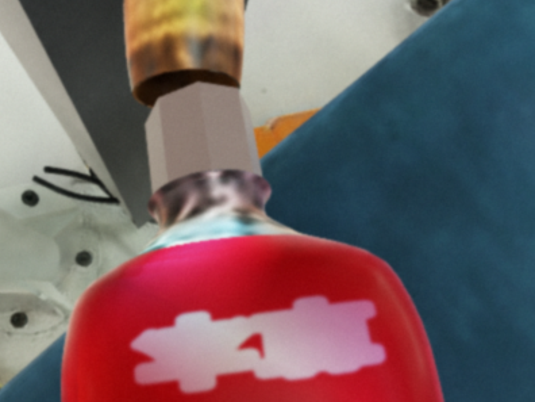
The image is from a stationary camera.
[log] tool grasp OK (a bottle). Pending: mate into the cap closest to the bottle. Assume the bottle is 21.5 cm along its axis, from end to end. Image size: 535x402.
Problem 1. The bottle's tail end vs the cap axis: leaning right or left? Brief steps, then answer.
Leading end at (197, 117)
50 mm back along its center line: (225, 322)
If it were straight, that would be at (203, 329)
The difference has a component of 20.1 px right
At about 4.58 px/mm, that's 20.1 / 4.58 = 4.4 mm
Its tail end leans asin(4.4 / 50) = 5° that way, so its leading end points left
Answer: Right
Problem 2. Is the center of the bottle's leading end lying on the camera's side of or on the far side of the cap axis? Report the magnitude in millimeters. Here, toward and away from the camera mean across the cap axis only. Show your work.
Leading end at (197, 117), cap at (185, 91)
Gap along the axis ≈ 10.1 mm
Pushed straight in, it lands at (196, 75)
Its miss has a component of 15.8 px towards the camera
Scale that way ≈ 1.64 px/mm
Offset = 15.8 / 1.64 = 9.6 mm
Answer: Camera's side, 9.6 mm
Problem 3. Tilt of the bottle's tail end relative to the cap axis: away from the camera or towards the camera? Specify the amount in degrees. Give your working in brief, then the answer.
If it were straight, the bottle would be seen about 71° from end-on
It's seen about 54° from end-on
Its tail end leans 71 - 54 = 17° towards the camera, so its leading end points away from the camera
Answer: Towards, 17 degrees
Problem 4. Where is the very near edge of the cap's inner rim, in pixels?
(184, 69)
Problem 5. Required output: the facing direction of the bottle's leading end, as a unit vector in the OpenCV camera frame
[-0.09, -0.94, 0.33]
